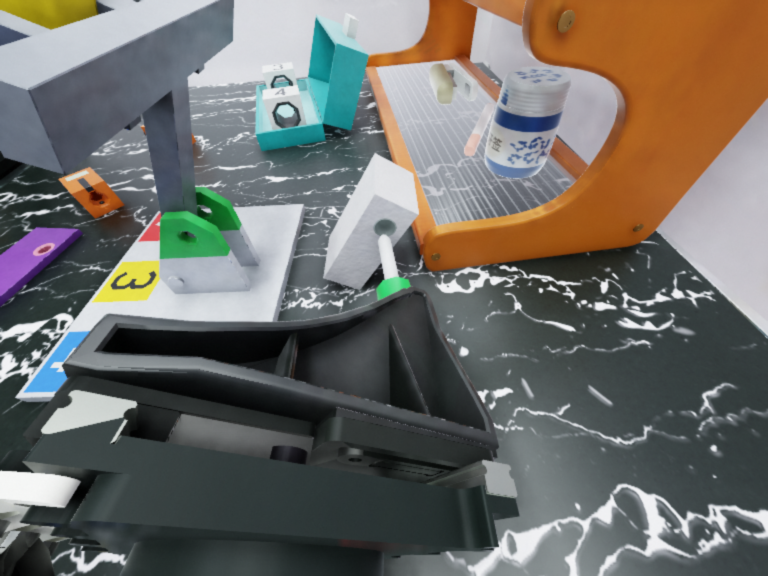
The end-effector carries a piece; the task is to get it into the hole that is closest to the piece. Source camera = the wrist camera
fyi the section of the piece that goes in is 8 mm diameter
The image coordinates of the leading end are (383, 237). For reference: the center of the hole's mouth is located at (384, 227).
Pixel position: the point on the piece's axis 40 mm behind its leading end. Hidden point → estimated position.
(393, 284)

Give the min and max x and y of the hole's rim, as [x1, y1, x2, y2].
[374, 219, 395, 235]

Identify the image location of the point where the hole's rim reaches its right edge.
(395, 227)

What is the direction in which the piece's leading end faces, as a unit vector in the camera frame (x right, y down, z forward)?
[-0.13, -0.76, 0.63]

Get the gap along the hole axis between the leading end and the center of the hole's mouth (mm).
4 mm

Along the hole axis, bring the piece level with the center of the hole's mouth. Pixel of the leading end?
(383, 233)

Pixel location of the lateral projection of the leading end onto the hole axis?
(385, 231)

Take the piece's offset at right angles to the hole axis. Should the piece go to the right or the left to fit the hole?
It should go to the right.

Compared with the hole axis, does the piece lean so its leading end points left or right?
left

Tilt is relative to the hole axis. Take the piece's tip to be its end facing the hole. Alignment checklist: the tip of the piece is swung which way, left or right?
left

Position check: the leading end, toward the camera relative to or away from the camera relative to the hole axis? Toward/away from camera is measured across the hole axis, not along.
away

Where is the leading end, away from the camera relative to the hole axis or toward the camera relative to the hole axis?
away
